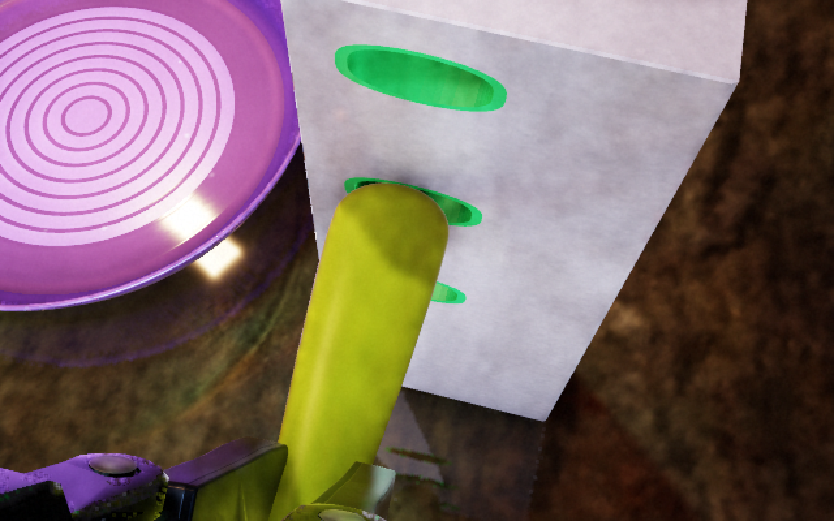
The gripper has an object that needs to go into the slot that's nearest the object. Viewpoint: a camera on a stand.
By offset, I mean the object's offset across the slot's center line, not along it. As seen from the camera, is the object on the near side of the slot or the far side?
near

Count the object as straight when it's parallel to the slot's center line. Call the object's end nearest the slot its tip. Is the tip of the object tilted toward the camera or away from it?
away

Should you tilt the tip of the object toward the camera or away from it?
toward

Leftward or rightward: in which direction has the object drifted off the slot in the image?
Leftward

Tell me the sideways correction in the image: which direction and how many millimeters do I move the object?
Right, 2.9 mm
